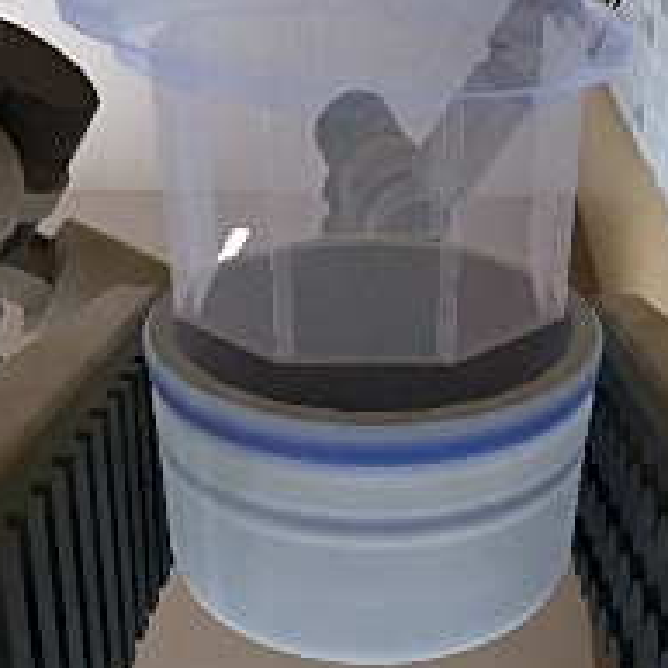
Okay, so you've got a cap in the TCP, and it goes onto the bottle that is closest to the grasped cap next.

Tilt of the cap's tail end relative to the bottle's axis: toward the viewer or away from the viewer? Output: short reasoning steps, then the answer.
Leading end at (372, 315)
20 mm back along its center line: (370, 535)
If it were straight, that would be at (373, 540)
The difference has a component of 5.4 px away from the viewer
At about 6.45 px/mm, that's 5.4 / 6.45 = 0.8 mm
Its tail end leans asin(0.8 / 20) = 2° that way, so its leading end points toward the viewer
Final answer: Away
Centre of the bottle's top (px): (372, 289)
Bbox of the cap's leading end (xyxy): [143, 235, 602, 428]
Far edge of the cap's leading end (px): (372, 235)
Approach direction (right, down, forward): [-0.01, -0.85, -0.53]
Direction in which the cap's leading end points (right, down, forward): [0.00, -0.83, -0.56]
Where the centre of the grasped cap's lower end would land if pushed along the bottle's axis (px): (372, 281)
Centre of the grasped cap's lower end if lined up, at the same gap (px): (372, 323)
